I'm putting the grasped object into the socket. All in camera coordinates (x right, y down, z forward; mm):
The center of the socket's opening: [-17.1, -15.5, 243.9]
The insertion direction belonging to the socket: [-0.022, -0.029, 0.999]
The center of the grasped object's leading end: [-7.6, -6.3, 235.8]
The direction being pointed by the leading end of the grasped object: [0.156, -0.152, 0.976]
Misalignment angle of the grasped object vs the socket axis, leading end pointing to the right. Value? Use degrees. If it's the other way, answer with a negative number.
+10

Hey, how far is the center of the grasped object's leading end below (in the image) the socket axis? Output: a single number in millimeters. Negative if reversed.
+8.9

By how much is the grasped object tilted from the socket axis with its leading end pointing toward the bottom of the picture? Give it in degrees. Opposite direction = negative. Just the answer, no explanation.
-7

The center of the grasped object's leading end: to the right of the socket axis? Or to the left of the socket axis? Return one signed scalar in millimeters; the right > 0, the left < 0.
+9.2
